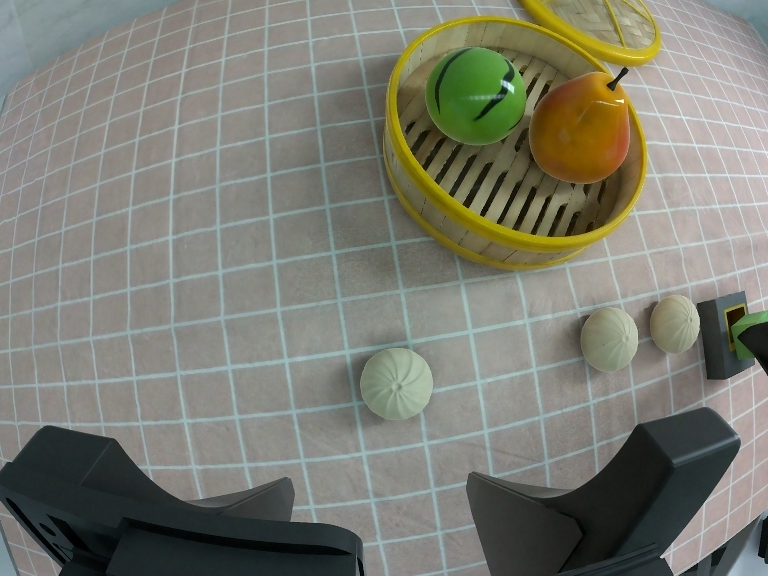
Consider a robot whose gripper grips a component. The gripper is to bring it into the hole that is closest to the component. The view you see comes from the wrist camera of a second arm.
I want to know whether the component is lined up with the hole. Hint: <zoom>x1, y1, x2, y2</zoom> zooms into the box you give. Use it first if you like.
<zoom>648, 280, 768, 400</zoom>
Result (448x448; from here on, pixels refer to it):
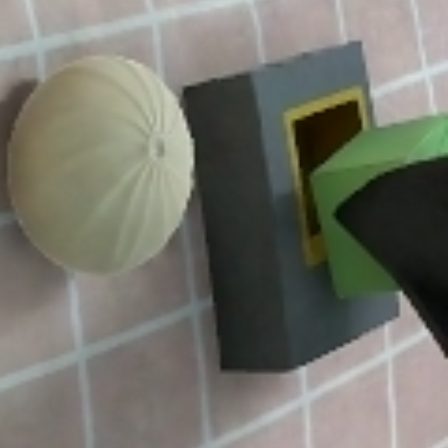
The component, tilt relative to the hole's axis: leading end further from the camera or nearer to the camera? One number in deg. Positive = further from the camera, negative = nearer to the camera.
-3
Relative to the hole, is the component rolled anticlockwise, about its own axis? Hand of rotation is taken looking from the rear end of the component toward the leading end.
Yes
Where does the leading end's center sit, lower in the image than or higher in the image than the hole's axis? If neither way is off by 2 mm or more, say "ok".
Lower
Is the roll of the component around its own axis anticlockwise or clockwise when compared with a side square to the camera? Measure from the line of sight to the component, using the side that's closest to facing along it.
Anticlockwise
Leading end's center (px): [350, 212]
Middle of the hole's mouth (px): [336, 174]
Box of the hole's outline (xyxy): [291, 97, 377, 255]
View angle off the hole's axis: 54 degrees
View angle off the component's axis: 57 degrees
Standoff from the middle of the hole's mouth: 0.0023 m
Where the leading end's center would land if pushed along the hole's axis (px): [344, 213]
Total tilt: 3 degrees
